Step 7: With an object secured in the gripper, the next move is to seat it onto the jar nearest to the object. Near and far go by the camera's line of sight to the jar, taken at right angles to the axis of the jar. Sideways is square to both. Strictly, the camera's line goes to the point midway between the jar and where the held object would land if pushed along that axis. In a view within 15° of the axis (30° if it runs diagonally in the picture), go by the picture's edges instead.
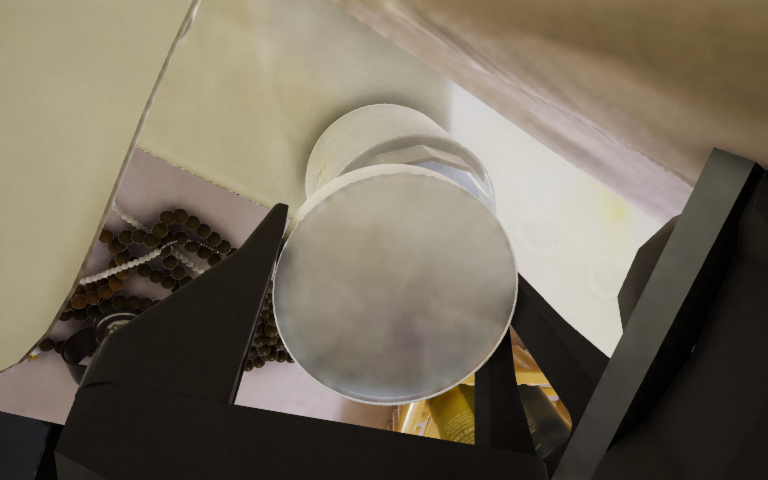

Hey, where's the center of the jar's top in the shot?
(419, 238)
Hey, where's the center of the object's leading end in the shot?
(389, 275)
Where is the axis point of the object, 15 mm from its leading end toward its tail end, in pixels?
(399, 295)
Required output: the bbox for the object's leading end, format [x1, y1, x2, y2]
[275, 163, 496, 377]
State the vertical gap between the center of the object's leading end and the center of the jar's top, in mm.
25 mm
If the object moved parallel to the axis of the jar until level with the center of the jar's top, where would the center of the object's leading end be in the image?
(368, 234)
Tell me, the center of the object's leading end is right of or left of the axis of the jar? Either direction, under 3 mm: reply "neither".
Left
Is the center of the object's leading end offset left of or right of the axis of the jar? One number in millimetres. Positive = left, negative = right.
13
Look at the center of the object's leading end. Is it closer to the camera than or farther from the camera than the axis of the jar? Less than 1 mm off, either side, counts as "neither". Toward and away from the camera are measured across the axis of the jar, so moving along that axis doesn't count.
Closer
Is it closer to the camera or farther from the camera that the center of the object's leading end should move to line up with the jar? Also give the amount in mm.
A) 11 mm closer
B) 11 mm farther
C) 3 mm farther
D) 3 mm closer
B
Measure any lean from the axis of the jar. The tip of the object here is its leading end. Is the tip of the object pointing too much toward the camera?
No
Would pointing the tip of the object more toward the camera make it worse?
No
